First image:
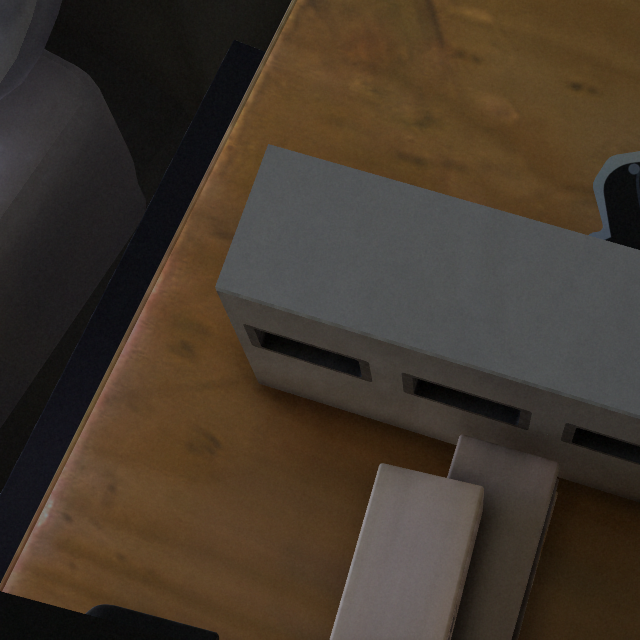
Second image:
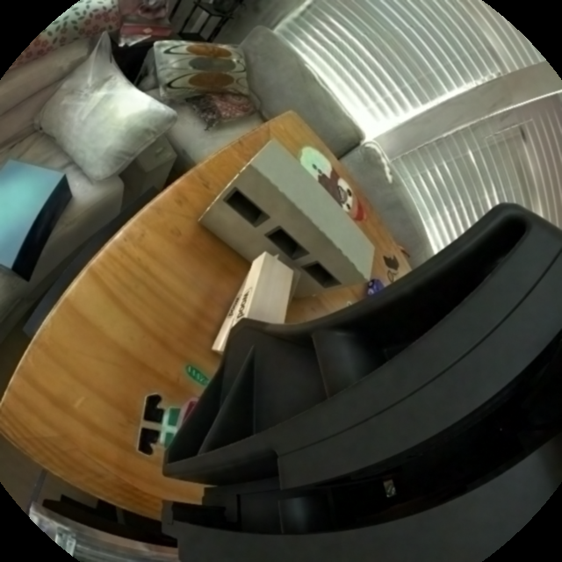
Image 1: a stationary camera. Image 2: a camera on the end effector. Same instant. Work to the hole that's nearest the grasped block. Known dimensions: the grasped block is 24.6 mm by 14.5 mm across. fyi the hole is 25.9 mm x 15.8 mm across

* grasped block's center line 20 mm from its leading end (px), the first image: (410, 565)

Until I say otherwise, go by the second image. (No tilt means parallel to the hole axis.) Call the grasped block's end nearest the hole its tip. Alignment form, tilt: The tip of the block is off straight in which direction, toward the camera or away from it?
The tip is off straight by 9° away from the camera.

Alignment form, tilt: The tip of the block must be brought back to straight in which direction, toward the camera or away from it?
The tip must be brought back 9° toward the camera.
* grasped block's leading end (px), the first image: (432, 485)
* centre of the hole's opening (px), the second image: (286, 244)

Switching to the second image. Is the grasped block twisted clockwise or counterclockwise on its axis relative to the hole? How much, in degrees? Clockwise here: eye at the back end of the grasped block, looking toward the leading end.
3° counterclockwise

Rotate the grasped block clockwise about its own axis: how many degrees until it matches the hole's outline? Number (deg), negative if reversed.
3
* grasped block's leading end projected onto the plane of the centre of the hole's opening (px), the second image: (284, 243)
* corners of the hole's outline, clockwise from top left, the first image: (412, 377), (520, 410), (517, 426), (413, 393)
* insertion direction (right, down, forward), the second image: [0.35, -0.80, 0.49]
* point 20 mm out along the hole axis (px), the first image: (440, 482)
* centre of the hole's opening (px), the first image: (465, 401)
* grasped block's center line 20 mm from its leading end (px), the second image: (267, 289)

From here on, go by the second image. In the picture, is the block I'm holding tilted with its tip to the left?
Yes
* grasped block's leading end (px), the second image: (273, 265)

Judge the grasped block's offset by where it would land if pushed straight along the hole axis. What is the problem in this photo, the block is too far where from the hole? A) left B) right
A

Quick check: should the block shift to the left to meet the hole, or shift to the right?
It should shift to the right.
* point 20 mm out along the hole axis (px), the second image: (276, 265)
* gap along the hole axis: 21.2 mm
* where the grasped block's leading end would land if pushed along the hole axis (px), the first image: (459, 400)
